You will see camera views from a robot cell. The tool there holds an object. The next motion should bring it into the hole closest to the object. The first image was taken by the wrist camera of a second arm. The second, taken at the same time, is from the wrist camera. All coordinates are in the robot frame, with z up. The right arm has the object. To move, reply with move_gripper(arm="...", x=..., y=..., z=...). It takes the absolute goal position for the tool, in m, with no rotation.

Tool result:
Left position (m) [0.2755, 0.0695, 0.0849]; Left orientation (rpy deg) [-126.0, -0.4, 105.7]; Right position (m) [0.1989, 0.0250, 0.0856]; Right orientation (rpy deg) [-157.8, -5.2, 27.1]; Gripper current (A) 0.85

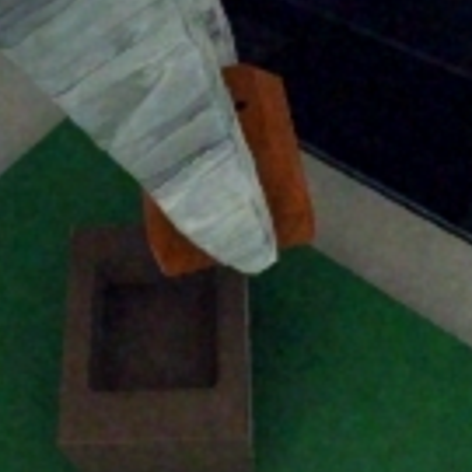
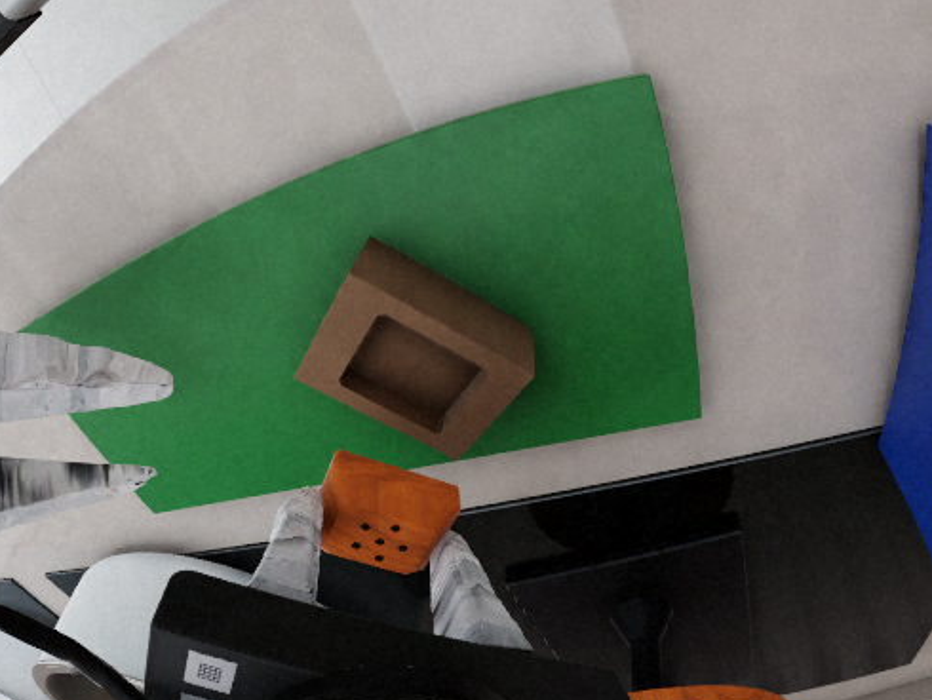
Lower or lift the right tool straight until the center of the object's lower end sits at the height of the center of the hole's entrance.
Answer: move_gripper(arm="right", x=0.1989, y=0.0250, z=0.0481)
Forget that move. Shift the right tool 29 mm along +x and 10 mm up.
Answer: move_gripper(arm="right", x=0.2279, y=0.0250, z=0.0956)
